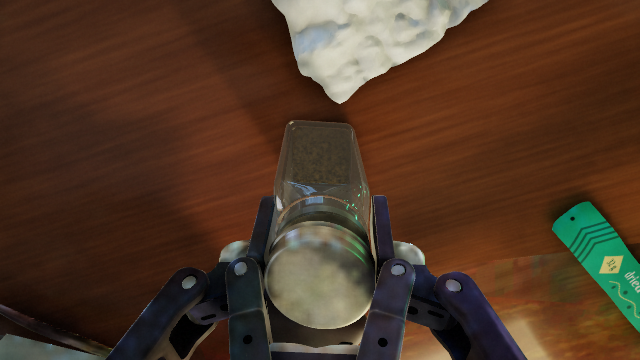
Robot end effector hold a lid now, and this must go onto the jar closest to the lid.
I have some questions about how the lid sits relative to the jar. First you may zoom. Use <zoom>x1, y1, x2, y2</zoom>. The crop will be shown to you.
<zoom>240, 190, 410, 360</zoom>
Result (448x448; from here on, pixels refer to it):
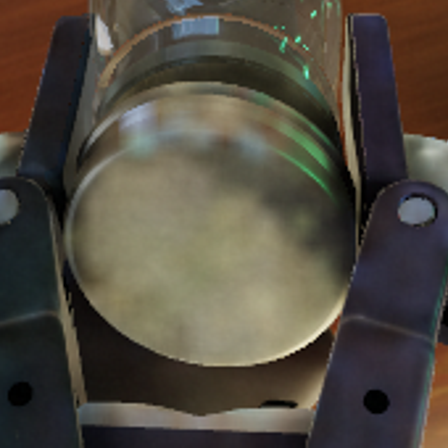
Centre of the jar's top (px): (217, 172)
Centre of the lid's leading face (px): (215, 205)
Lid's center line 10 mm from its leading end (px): (212, 248)
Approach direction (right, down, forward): [-0.03, -0.45, 0.89]
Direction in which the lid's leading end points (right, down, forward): [0.05, -0.43, 0.90]
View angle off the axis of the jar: 38.3 deg
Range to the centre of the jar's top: 15.8 cm
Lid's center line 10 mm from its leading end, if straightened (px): (218, 249)
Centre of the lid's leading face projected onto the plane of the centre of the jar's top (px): (215, 194)

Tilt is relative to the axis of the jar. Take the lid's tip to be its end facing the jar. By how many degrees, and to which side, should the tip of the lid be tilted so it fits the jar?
4.8° to the left

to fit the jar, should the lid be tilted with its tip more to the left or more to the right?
left

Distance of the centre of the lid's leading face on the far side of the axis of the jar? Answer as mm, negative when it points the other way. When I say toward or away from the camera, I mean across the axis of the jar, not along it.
4.5

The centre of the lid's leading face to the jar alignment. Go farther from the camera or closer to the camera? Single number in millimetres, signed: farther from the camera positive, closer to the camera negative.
-4.5
